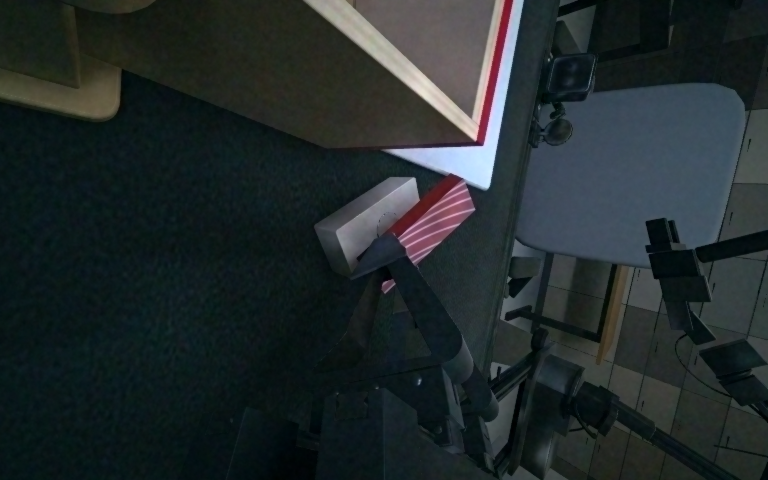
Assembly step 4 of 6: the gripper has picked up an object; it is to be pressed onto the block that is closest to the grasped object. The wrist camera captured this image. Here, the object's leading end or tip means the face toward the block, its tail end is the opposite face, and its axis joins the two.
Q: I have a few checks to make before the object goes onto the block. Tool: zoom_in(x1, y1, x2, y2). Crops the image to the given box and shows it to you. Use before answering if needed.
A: zoom_in(230, 130, 470, 370)
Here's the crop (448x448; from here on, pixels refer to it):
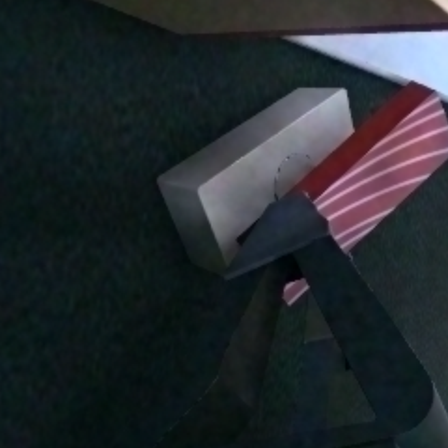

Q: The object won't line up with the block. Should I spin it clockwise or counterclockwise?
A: Spin it 18° clockwise.

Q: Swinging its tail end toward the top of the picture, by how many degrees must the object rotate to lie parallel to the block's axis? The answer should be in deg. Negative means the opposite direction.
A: +14

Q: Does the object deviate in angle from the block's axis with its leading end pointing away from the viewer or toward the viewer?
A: Away

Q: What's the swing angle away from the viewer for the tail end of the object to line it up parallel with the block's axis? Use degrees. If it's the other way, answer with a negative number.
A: +9

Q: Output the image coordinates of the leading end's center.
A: (343,183)

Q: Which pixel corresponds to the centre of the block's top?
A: (295,180)

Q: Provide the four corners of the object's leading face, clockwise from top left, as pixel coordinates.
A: (234,239), (413,78), (434,136), (274,287)

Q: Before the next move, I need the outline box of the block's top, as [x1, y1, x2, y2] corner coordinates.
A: [195, 86, 367, 287]

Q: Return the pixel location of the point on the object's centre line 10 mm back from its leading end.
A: (363,195)

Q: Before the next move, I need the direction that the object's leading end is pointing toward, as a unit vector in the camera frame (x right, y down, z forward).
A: [-0.52, -0.38, 0.76]

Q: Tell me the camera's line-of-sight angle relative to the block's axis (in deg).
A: 47 degrees

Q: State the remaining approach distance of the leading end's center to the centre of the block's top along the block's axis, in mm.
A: 18 mm

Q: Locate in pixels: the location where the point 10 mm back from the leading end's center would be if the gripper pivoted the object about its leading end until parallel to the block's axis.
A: (368,188)

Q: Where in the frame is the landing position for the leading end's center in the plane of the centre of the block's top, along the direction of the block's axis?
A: (302,176)
